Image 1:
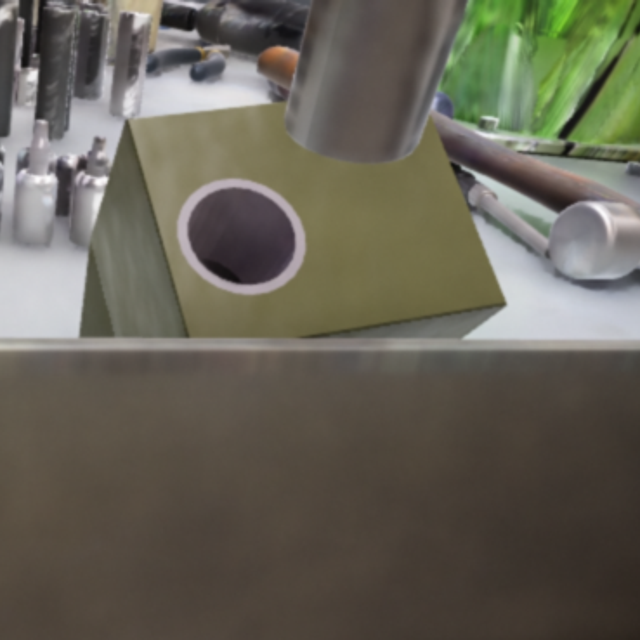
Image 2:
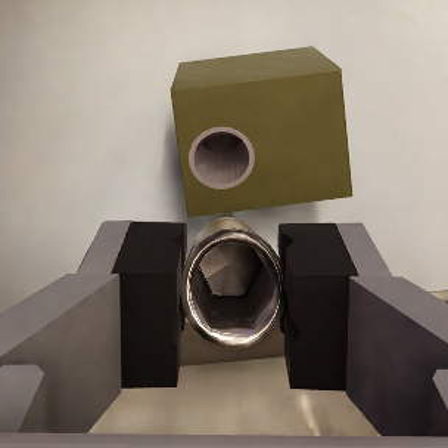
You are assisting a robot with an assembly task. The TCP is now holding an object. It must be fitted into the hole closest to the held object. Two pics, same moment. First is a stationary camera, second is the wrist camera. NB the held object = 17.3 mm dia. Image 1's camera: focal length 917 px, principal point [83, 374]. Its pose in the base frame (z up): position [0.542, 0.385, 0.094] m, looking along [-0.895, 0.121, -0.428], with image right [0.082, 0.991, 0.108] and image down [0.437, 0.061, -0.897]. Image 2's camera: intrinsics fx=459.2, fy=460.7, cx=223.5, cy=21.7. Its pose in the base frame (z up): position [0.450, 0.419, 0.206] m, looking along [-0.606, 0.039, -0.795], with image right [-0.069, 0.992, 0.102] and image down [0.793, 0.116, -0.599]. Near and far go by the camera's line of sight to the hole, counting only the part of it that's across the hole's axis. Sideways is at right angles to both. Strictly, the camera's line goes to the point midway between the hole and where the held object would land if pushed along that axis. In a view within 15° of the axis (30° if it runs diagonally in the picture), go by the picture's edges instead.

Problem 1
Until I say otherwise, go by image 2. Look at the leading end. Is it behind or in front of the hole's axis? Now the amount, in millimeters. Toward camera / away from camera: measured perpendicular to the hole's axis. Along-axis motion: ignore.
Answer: 7.9 mm behind

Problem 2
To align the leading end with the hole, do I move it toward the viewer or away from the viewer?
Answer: Toward

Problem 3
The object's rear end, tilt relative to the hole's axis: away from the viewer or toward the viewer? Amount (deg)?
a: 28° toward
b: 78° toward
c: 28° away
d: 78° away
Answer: a

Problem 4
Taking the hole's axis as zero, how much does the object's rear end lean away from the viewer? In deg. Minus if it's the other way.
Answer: -28
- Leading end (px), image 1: [349, 133]
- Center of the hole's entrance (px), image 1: [242, 235]
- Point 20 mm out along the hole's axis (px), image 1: [280, 172]
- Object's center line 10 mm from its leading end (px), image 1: [370, 58]
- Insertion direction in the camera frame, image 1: [-0.13, 0.34, 0.93]
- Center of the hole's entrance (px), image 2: [221, 158]
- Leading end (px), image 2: [226, 252]
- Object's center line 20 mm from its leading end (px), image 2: [228, 262]
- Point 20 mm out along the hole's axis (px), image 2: [223, 185]
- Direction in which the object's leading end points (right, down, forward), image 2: [-0.02, 0.36, 0.93]
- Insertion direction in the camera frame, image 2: [-0.03, -0.12, 0.99]
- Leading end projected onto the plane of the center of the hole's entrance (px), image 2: [222, 179]
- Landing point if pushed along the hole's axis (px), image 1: [251, 276]

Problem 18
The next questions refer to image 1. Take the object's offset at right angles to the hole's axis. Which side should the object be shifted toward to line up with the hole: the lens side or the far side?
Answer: the far side

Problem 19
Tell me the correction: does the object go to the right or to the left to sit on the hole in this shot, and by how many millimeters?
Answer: To the left, 5.2 millimeters

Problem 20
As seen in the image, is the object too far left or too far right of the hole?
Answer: Too far right
